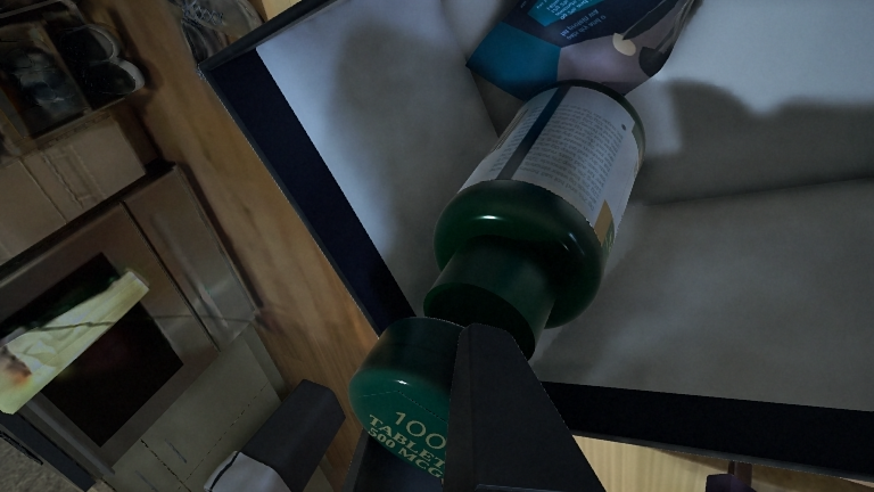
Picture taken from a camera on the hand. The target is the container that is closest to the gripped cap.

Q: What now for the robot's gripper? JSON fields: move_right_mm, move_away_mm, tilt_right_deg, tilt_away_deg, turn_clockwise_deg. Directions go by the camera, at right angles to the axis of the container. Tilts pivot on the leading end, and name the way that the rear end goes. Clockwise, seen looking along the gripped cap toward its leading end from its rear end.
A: {"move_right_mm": 0.0, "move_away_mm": -3.7, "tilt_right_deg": -1, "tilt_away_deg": 1, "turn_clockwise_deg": 0}
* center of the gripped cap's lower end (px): (452, 372)
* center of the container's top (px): (476, 328)
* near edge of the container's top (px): (495, 293)
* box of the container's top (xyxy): [423, 282, 535, 369]
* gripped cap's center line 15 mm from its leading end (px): (426, 424)
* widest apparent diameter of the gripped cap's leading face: 164 px
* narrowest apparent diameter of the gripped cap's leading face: 85 px
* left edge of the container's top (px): (424, 298)
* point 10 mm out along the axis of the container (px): (461, 357)
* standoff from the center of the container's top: 12.7 mm
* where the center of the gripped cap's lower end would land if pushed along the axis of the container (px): (472, 335)
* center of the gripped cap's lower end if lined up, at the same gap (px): (456, 365)
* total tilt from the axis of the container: 1°
